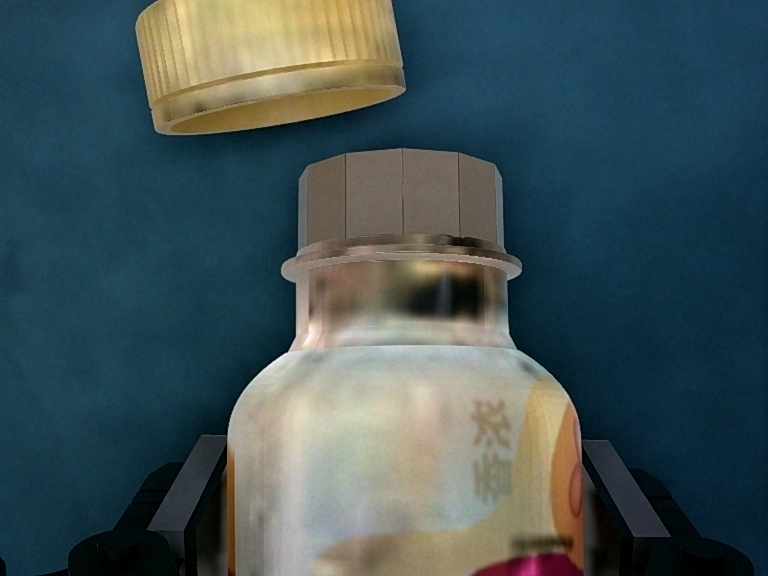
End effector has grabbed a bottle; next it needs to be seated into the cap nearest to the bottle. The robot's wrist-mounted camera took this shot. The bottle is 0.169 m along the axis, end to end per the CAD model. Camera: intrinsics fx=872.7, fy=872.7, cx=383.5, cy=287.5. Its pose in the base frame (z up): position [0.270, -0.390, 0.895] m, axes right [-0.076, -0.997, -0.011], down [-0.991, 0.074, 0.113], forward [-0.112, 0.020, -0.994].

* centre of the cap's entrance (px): [282, 112]
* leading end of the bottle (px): [400, 178]
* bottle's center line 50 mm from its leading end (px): [404, 481]
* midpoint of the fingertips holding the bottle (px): [403, 495]
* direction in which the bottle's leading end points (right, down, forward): [-0.01, -0.99, 0.15]
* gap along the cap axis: 13.5 mm
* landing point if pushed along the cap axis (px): [386, 99]
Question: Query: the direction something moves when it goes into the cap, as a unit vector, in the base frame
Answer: [1.00, 0.10, 0.00]
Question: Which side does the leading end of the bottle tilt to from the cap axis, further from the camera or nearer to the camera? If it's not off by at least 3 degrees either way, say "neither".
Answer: further
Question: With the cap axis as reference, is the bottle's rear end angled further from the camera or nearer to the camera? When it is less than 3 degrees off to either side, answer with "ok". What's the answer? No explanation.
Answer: nearer
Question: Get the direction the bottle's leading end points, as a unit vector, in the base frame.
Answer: [0.96, -0.06, -0.26]
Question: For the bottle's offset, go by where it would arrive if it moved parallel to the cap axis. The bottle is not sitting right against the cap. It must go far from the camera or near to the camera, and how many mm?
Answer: Near to the camera, by 7.6 mm.
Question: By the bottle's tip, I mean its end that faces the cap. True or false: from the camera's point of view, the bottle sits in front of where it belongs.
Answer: False
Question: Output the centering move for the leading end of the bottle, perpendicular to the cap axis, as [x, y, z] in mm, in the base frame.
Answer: [-1.6, 16.5, 8.4]
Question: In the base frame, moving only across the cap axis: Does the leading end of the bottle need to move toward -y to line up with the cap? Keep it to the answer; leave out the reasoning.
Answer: no
